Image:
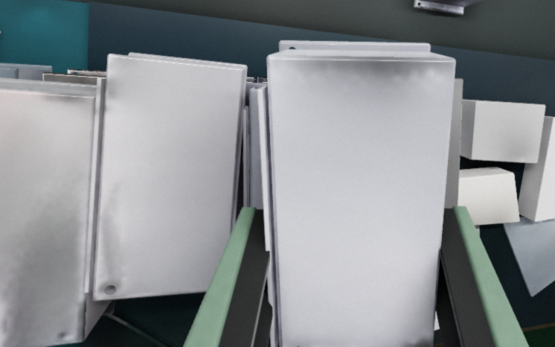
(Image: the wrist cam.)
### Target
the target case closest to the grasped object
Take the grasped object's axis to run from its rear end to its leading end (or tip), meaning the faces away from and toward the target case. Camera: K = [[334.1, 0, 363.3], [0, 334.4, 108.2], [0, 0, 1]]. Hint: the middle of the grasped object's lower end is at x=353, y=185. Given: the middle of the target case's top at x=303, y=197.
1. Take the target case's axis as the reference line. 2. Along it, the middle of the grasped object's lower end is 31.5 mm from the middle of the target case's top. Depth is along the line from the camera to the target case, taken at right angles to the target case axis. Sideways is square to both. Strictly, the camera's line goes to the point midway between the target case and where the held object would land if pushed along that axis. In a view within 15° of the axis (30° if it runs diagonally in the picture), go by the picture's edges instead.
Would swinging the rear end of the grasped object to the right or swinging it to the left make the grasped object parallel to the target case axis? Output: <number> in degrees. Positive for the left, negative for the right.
-17
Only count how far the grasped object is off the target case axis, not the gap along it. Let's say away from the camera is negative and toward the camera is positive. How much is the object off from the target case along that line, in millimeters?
+3.8 mm
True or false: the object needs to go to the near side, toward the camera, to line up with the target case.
False
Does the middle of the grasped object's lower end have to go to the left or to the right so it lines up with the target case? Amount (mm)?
20.0 mm left
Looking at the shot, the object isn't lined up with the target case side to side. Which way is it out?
Right
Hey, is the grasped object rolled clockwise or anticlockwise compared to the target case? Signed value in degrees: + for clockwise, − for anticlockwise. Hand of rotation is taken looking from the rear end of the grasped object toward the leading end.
-1
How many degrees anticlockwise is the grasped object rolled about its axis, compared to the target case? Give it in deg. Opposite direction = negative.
+1
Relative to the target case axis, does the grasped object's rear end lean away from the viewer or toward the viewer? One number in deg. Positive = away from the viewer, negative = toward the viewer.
+1
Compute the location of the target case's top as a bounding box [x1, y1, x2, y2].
[241, 89, 360, 310]
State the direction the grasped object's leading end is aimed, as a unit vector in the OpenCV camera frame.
[-0.05, -0.22, 0.97]
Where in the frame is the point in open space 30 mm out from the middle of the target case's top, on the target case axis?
x=313, y=222
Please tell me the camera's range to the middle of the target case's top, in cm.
16.5 cm
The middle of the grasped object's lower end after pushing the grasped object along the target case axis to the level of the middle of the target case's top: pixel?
x=335, y=166
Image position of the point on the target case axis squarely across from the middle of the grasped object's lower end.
x=313, y=223
